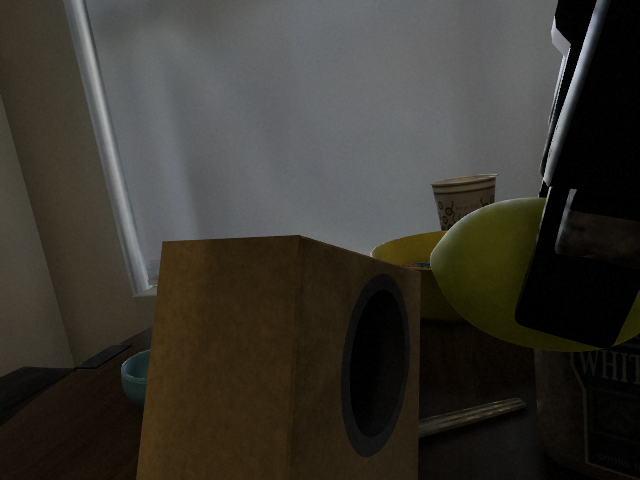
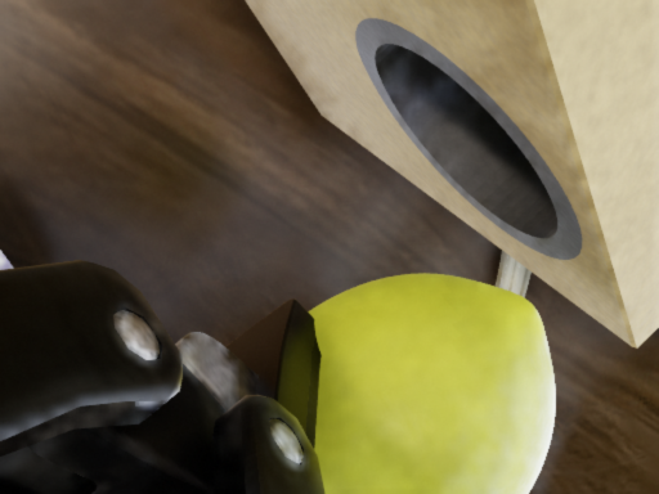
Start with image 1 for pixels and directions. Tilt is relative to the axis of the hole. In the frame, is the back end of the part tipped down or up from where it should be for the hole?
down
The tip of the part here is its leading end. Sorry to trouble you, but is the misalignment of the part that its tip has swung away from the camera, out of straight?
No
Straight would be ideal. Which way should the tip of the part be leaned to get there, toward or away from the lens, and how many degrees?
Away from the lens, 7°
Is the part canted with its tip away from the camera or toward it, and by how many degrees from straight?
Tip toward the camera, 7°
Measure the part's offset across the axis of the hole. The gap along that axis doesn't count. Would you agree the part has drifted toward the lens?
No
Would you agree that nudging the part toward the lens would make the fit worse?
No
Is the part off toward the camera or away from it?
away
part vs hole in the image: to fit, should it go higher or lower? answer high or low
low
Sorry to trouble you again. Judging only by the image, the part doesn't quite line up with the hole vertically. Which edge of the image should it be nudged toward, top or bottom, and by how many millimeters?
Bottom, 35.0 mm
